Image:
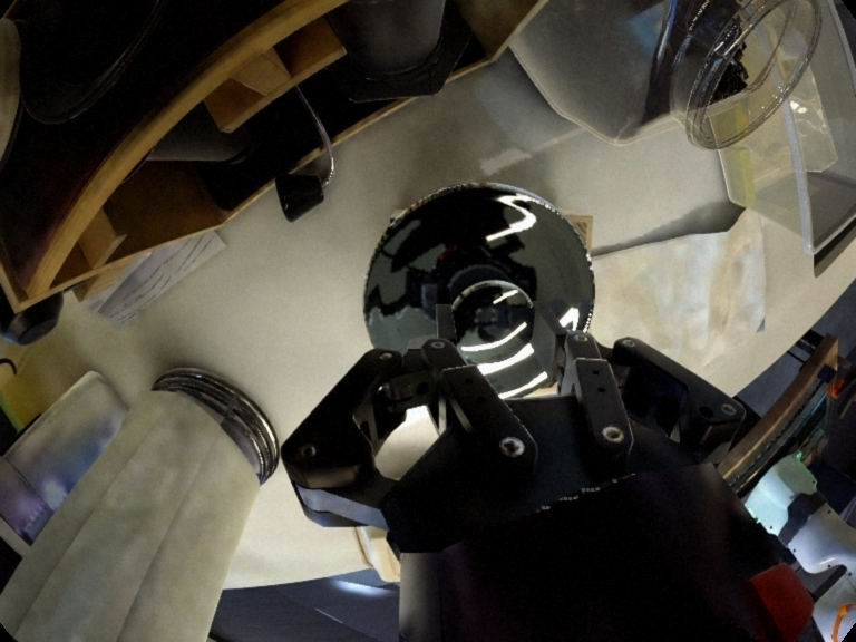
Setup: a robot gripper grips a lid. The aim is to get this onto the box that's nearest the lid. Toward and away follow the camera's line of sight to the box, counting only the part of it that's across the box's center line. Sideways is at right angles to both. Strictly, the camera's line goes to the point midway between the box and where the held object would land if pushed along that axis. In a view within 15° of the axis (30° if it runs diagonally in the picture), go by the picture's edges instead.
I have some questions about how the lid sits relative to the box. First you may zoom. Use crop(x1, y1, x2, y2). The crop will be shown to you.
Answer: crop(160, 20, 680, 540)
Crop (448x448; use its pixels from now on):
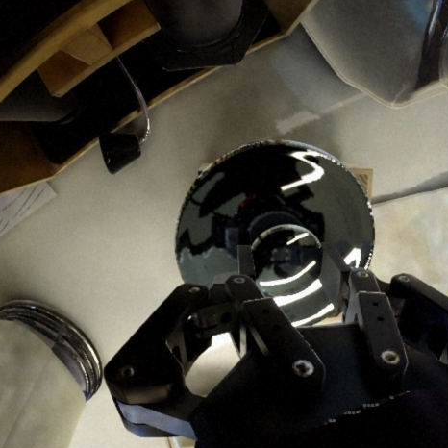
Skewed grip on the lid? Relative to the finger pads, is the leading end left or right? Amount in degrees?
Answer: 0 degrees
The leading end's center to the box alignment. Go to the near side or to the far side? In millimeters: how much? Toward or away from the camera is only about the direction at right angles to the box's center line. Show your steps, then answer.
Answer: Leading end at (275, 240), box at (289, 254)
Gap along the axis ≈ 25.2 mm
Pushed straight on, it lands at (269, 229)
Its miss has a component of 32.2 px to the near side
Scale that way ≈ 1.25 px/mm
Offset = 32.2 / 1.25 = 25.8 mm
So: 25.8 mm to the far side
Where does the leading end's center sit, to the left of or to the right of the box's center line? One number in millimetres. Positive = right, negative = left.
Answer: -2.6
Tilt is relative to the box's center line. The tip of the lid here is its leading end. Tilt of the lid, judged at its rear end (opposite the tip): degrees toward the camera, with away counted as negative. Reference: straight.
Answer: 2°
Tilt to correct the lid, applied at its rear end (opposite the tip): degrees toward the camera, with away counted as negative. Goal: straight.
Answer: -2°
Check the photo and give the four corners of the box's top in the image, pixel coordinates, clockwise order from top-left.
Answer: (195, 170), (373, 169), (356, 319), (207, 332)
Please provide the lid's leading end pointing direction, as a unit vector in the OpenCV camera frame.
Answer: [-0.01, -0.36, 0.93]
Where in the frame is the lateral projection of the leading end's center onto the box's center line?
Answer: (297, 268)
